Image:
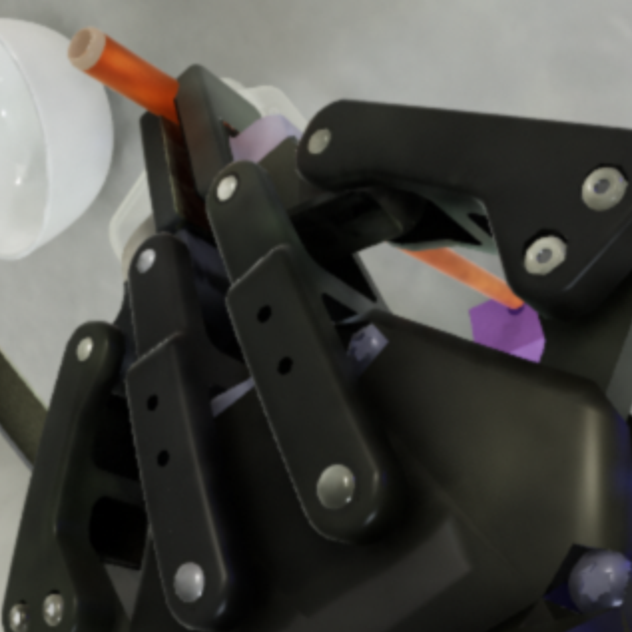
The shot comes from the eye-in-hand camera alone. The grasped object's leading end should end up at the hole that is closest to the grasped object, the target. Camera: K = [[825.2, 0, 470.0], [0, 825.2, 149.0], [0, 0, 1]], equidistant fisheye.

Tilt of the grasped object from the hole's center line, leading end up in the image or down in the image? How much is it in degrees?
1° up
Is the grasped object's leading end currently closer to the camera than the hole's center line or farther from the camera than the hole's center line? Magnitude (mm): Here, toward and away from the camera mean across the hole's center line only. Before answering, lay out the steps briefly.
Leading end at (515, 299), hole at (516, 305)
Gap along the axis ≈ 10.6 mm
Pushed straight in, it lands at (528, 307)
Its miss has a component of 11.8 px closer to the camera
Scale that way ≈ 1.86 px/mm
Offset = 11.8 / 1.86 = 6.3 mm
Answer: 6.3 mm closer
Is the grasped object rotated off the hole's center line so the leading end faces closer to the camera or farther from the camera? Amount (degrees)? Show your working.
If it were straight, the grasped object would be seen about 39° from end-on
It's seen about 23° from end-on
Its rear end leans 39 - 23 = 16° closer to the camera, so its leading end points farther from the camera
Answer: 16° farther
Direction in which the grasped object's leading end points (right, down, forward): [0.39, 0.35, 0.85]
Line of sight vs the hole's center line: 39°
